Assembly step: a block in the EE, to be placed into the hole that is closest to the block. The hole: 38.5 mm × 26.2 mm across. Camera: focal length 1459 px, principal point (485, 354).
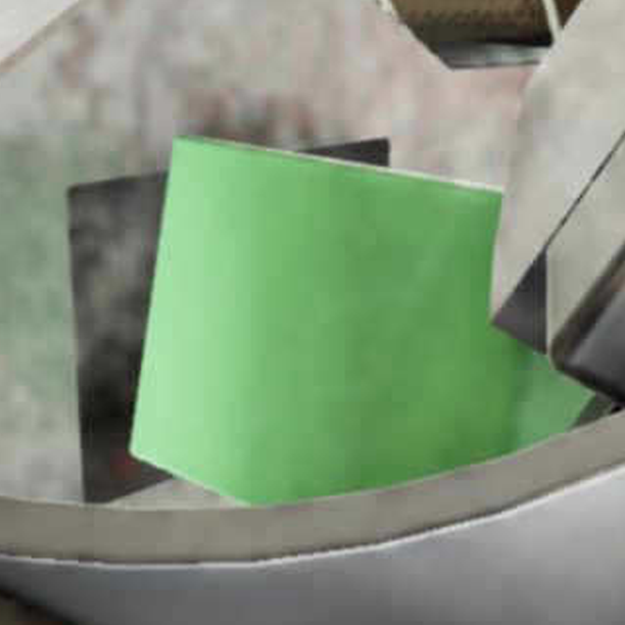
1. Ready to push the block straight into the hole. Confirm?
Not yet. Tilt the block's back end 2 degrees toward the top of the picture and 8 degrees to the far side, pivoting on its leading end. Turn it 12 degrees counterclockwise, as seen from its back end. Move the block 0.0015 m toward the bottom of the picture and 0.0036 m to the near side. Then push it straight in.
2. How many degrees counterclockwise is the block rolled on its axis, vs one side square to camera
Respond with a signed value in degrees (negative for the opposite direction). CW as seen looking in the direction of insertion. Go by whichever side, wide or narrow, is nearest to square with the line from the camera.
+9
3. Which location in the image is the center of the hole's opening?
(250, 307)
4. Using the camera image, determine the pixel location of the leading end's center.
(329, 307)
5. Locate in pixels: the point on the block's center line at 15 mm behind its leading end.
(451, 341)
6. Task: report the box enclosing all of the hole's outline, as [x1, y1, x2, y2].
[65, 136, 389, 511]
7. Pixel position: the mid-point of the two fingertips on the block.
(521, 334)
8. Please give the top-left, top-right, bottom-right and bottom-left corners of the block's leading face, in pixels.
(171, 132), (496, 185), (453, 443), (126, 454)
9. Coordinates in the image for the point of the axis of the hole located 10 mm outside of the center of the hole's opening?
(337, 326)
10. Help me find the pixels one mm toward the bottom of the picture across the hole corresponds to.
11.4
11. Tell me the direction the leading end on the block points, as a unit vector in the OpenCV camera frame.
[-0.73, -0.21, 0.66]
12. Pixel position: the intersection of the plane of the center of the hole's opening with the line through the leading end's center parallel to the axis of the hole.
(281, 296)
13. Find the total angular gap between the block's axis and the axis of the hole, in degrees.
8
